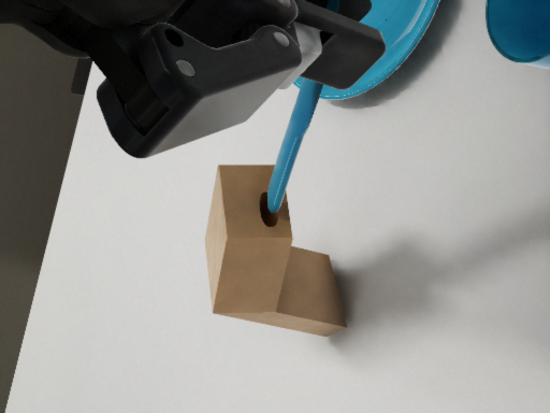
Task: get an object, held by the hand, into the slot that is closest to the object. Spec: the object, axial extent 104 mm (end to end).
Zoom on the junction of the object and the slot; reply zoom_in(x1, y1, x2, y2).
zoom_in(200, 110, 340, 250)
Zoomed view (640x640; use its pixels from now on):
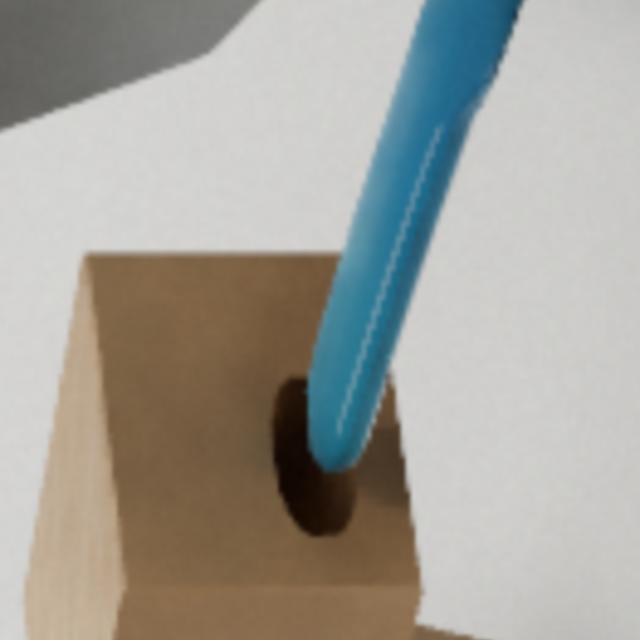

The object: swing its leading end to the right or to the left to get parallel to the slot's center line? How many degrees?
4° right

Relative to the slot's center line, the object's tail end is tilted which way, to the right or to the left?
right

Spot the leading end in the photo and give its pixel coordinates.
[323, 447]

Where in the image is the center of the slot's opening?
[313, 456]

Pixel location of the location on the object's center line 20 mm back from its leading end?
[378, 277]

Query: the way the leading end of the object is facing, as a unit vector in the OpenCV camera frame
[-0.19, 0.59, 0.78]

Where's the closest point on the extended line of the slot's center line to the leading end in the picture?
[314, 449]

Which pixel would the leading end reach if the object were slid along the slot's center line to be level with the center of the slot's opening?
[322, 453]

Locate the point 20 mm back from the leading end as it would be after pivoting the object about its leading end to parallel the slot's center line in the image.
[360, 276]

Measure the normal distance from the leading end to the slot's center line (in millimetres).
0.7
